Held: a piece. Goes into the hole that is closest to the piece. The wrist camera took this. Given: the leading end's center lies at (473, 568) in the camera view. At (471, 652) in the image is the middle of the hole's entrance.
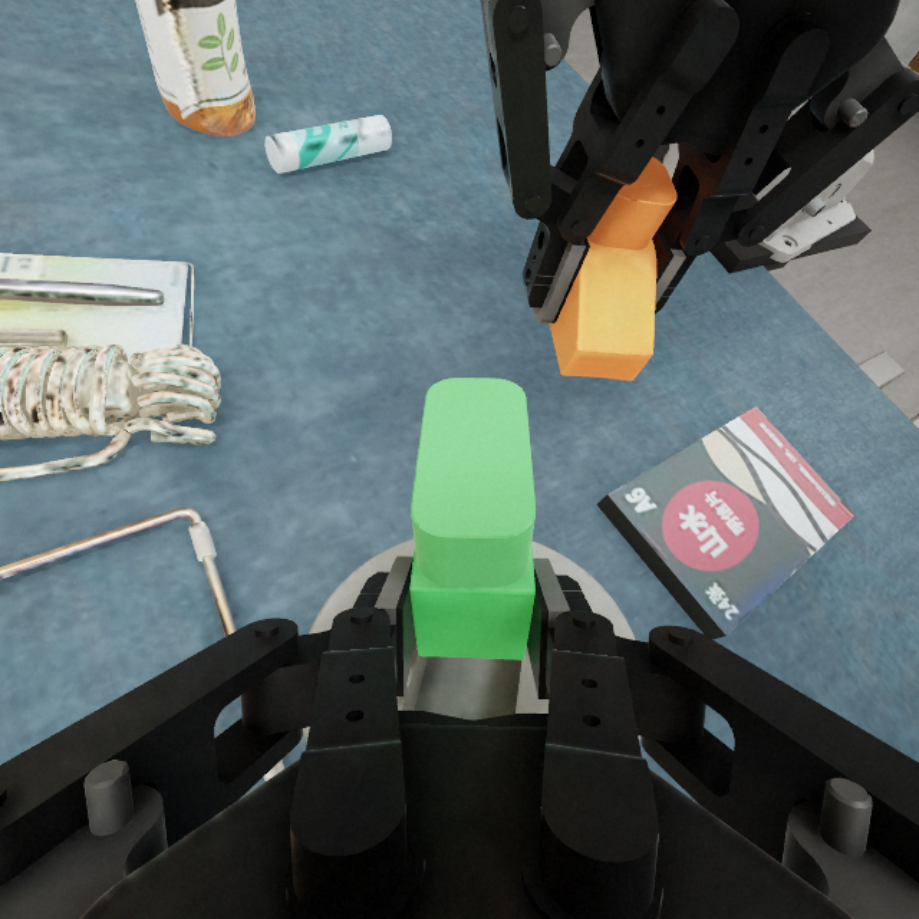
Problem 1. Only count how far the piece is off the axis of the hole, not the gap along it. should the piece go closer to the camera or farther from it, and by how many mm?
closer to the camera, 13 mm
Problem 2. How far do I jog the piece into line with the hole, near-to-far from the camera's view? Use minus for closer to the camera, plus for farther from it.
-13 mm
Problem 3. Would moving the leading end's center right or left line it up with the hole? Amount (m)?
0.000 m
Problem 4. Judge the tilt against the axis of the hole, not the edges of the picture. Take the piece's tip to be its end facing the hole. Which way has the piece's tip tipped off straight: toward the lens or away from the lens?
Away from the lens, by 5°.
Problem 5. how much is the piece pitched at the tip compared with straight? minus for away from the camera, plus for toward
-5°
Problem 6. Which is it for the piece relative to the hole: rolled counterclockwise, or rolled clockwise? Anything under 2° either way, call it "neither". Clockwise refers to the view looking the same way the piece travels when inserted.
Counterclockwise
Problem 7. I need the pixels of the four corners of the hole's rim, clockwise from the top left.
(441, 569), (531, 583), (510, 764), (393, 740)
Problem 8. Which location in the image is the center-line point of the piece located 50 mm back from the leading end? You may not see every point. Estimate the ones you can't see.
(476, 460)
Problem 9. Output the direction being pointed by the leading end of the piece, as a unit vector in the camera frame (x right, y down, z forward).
[0.00, 0.72, 0.69]
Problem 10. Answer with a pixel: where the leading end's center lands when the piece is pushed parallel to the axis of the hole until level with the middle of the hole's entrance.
(472, 619)
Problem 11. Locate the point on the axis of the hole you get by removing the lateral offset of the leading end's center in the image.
(471, 601)
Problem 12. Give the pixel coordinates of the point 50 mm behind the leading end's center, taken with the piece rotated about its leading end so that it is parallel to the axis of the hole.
(475, 450)
